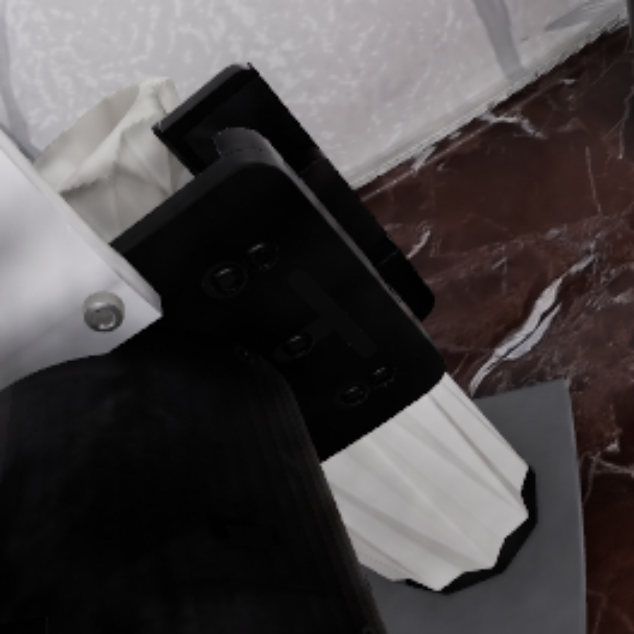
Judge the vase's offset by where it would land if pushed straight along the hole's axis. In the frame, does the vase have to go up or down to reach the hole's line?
It has to go up in the frame.
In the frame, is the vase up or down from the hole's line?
It's down from the line in the frame.
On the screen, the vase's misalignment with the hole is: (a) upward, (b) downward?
(b) downward
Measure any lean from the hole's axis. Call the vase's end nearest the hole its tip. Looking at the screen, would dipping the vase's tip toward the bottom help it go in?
No
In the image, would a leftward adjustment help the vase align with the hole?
Yes
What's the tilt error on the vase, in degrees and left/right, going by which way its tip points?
7° right
